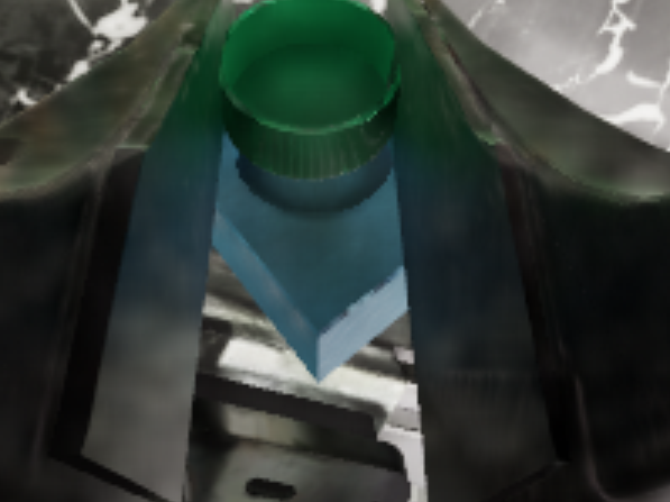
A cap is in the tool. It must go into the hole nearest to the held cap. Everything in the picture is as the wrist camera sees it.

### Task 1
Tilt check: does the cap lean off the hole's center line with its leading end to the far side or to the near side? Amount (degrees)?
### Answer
Far side, 2°

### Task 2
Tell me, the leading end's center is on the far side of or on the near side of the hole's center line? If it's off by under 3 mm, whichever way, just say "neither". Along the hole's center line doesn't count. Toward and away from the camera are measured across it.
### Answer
Near side
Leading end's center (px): x=310, y=107
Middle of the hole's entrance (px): x=315, y=143
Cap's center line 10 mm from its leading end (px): x=310, y=68
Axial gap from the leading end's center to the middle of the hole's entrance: 0.0350 m
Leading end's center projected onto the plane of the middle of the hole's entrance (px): x=310, y=228
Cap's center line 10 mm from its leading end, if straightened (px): x=310, y=66
